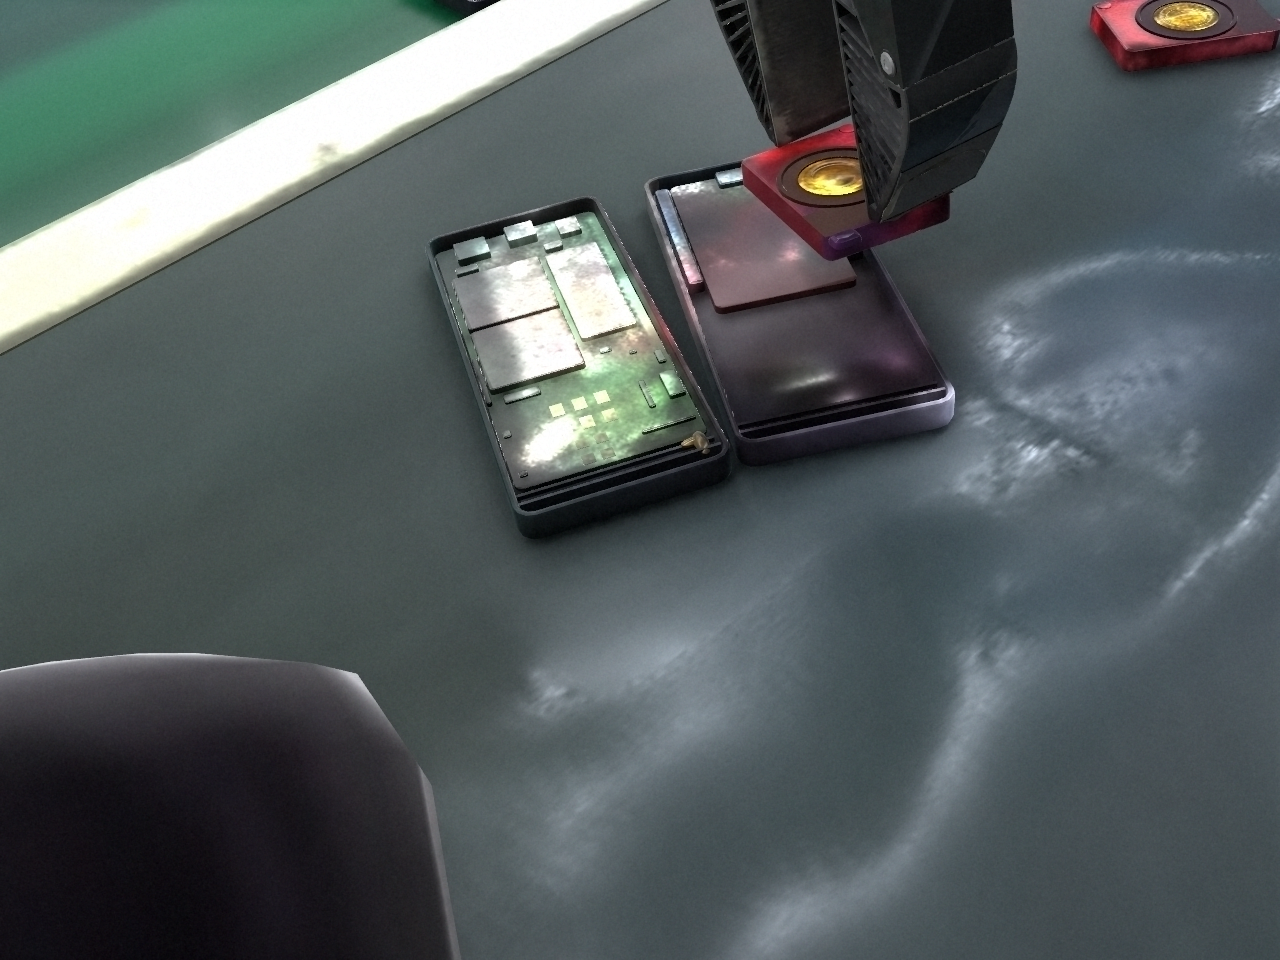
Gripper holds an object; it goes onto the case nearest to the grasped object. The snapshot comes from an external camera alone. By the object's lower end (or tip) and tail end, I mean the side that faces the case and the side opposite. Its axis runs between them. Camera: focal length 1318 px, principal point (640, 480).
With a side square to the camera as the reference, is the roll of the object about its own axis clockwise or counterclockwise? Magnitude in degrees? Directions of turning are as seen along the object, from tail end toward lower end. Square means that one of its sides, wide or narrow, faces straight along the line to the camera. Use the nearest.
27 degrees counterclockwise
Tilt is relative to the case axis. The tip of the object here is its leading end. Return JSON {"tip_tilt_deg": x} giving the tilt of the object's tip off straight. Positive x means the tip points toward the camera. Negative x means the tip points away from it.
{"tip_tilt_deg": 4}
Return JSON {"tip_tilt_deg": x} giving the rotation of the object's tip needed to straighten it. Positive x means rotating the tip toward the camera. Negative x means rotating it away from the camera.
{"tip_tilt_deg": -4}
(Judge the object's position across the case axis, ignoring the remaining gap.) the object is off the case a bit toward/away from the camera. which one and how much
away, 7 mm
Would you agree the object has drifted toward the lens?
No
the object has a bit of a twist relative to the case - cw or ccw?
ccw
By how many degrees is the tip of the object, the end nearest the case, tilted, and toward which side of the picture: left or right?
3° to the right
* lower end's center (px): (842, 201)
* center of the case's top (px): (782, 276)
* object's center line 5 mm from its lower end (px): (841, 182)
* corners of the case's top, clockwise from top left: (639, 179), (816, 142), (962, 399), (737, 448)
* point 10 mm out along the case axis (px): (780, 243)
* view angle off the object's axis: 61 degrees
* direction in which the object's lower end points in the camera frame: [0.15, 0.75, 0.64]
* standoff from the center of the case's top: 16 mm
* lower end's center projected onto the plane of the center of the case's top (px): (842, 255)
